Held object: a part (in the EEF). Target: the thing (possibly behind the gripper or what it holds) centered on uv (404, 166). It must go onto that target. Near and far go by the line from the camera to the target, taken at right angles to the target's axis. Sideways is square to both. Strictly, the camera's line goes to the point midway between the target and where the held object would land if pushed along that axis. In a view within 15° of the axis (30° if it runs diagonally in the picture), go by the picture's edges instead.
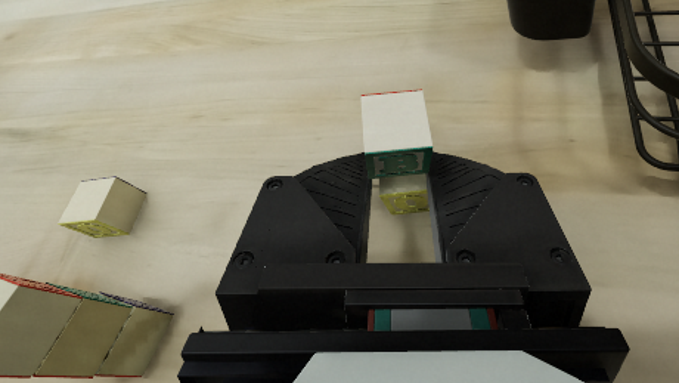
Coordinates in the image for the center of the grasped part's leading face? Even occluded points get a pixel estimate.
(395, 148)

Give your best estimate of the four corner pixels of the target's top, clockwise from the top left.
(378, 146), (428, 139), (433, 190), (378, 196)

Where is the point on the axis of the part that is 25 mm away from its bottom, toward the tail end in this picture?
(395, 124)

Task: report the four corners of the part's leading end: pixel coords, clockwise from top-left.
(365, 125), (419, 119), (428, 173), (368, 179)

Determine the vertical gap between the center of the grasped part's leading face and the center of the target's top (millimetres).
20.3 mm

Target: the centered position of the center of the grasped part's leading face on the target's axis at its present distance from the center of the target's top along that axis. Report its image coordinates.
(395, 148)

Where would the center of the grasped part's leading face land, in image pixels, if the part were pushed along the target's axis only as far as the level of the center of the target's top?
(403, 166)

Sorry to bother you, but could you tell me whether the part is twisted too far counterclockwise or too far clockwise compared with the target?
Counterclockwise

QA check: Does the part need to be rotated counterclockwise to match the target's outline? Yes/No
No

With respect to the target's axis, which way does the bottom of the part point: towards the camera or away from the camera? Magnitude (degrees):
Away, 9 degrees

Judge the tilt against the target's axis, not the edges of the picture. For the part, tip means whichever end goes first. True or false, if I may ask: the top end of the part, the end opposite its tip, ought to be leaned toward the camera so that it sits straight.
False

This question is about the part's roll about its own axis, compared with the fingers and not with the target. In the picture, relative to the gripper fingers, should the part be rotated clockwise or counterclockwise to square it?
It should be rotated clockwise.

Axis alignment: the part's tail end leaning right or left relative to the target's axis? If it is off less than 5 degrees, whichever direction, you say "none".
Right

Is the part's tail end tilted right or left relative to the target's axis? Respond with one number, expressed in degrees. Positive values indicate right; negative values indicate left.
10
